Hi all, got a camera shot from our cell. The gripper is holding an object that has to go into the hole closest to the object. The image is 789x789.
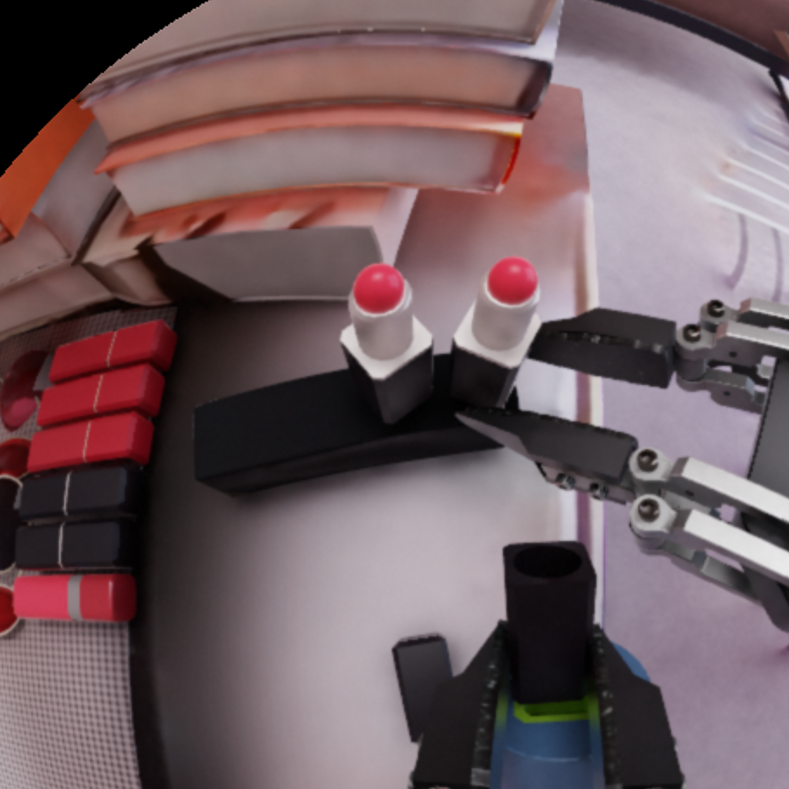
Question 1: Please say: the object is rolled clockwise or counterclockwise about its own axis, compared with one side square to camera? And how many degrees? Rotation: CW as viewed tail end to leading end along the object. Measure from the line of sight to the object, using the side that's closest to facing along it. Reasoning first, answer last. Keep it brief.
Across its leading end, its midline runs from [512, 684] to [581, 679]
Square to the camera, that would run from [512, 681] to [581, 681]
So it's rolled about 6° counterclockwise
Answer: counterclockwise, 6 degrees
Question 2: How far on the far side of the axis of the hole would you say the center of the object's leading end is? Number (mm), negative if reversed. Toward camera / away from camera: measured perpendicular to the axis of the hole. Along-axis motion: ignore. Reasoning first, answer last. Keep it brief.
Leading end at [547, 681], hole at [560, 685]
Gap along the axis ≈ 1.5 mm
Pushed straight in, it lands at [547, 685]
Its miss has a component of 0.7 px away from the camera
Scale that way ≈ 2.43 px/mm
Offset = 0.7 / 2.43 = 0.3 mm
Answer: 0.3
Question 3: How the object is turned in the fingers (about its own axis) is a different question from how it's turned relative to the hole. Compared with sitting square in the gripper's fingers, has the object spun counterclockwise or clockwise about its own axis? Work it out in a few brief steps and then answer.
Across its leading end, its midline runs from [512, 684] to [581, 679]
Square in the fingers, that would run from [512, 681] to [581, 681]
So it's rolled about 7° counterclockwise
Answer: counterclockwise
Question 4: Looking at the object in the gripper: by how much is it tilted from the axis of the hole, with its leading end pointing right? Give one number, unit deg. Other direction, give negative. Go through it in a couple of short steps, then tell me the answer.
Leading end at [547, 681]
30 mm back along its center line: [547, 592]
If it were straight, that would be at [544, 593]
The difference has a component of 2.6 px right
At about 4.05 px/mm, that's 2.6 / 4.05 = 0.6 mm
Its tail end leans asin(0.6 / 30) = 1° that way, so its leading end points left
Answer: -1
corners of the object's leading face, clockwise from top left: [511, 661], [576, 657], [587, 703], [514, 708]
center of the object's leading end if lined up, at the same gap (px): [560, 682]
